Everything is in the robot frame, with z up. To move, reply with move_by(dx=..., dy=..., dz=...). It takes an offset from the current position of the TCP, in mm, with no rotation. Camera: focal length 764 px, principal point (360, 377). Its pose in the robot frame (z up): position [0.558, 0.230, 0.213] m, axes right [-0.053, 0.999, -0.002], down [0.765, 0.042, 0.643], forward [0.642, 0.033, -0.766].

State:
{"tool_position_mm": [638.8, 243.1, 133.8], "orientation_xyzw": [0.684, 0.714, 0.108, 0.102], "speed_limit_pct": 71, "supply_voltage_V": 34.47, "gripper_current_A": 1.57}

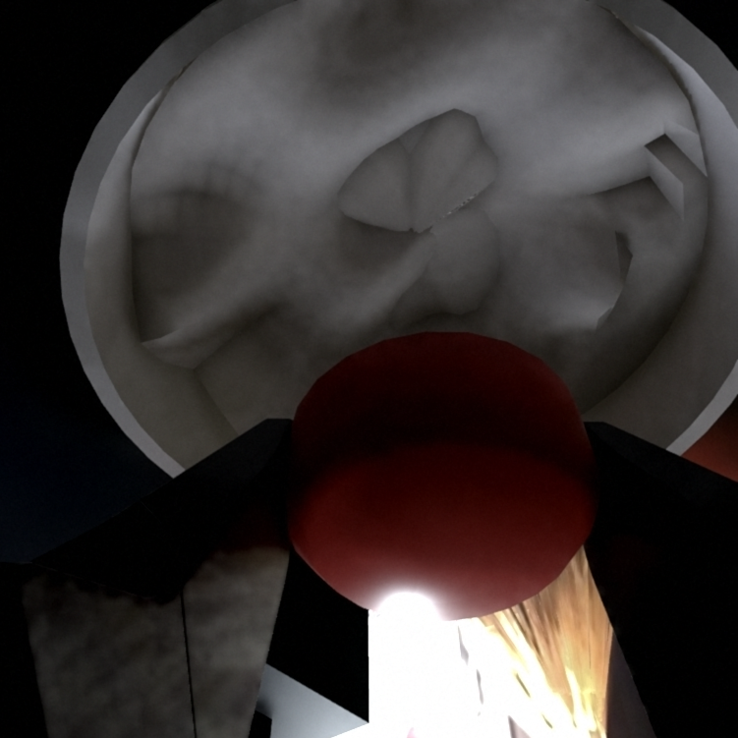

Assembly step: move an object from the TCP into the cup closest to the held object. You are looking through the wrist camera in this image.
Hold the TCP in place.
move_by(dx=0.0, dy=0.0, dz=0.0)
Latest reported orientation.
[0.684, 0.714, 0.108, 0.102]
